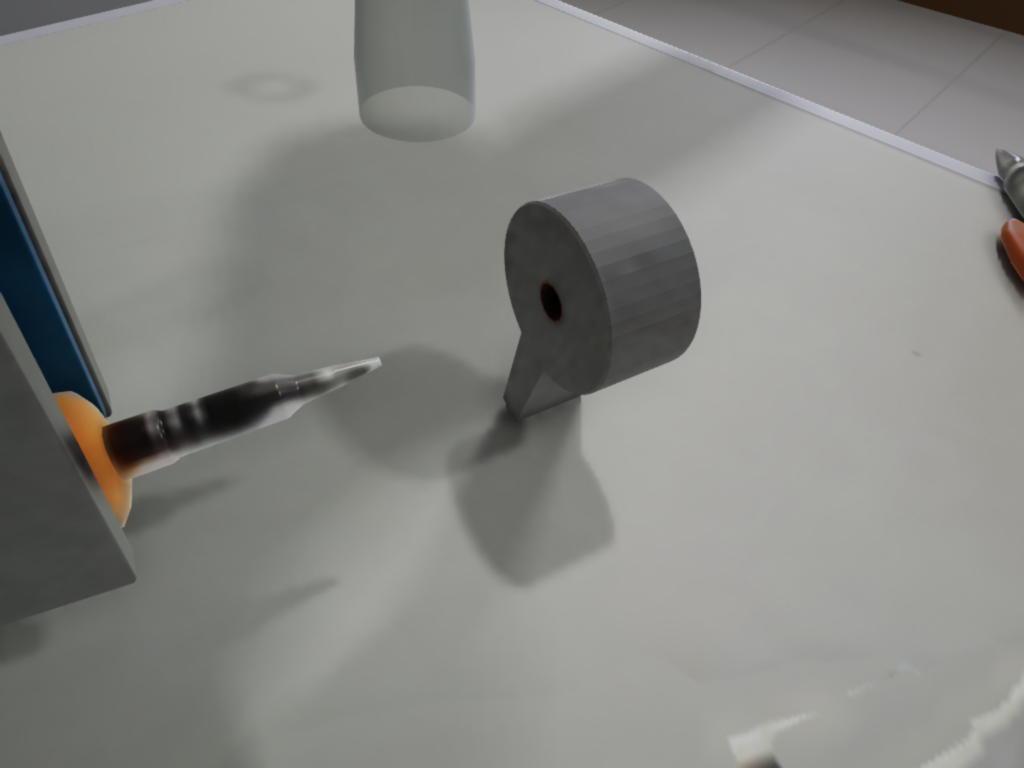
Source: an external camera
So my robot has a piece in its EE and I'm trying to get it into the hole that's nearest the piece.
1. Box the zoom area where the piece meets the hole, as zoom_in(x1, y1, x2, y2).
zoom_in(110, 40, 580, 510)
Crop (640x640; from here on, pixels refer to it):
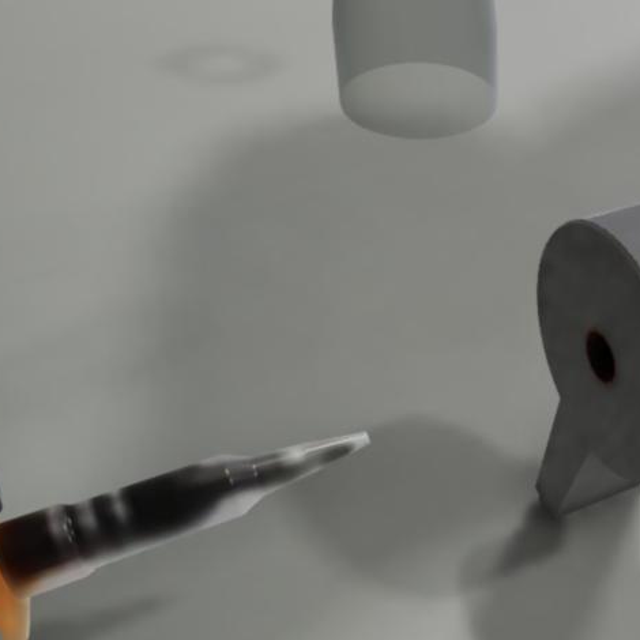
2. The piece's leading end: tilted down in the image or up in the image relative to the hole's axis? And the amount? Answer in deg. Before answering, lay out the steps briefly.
Leading end at (367, 437)
30 mm back along its center line: (124, 521)
If it were straight, that would be at (122, 520)
The difference has a component of 2.2 px down in the image
At about 8.63 px/mm, that's 2.2 / 8.63 = 0.3 mm
Its rear end leans asin(0.3 / 30) = 1° that way, so its leading end points up in the image
Final answer: 1° up
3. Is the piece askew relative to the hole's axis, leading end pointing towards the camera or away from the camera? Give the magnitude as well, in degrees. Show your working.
If it were straight, the piece would be seen about 79° from end-on
It's seen about 82° from end-on
Its rear end leans 82 - 79 = 3° away from the camera, so its leading end points towards the camera
Final answer: 3° towards
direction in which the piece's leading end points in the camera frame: [0.89, -0.34, 0.30]
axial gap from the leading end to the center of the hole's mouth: 35.0 mm
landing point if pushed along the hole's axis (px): (601, 358)
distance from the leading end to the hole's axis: 0.4 mm
